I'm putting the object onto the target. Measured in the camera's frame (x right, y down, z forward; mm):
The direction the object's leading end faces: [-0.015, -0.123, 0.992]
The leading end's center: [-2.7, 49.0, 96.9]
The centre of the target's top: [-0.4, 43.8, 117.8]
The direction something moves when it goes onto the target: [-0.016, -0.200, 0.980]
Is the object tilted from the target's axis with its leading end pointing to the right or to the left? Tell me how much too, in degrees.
0 degrees
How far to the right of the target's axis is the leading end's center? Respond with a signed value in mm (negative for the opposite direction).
-2.7
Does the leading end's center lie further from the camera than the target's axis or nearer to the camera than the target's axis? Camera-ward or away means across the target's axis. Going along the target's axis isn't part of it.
Further
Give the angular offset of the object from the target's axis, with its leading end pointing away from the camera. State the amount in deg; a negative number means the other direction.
4
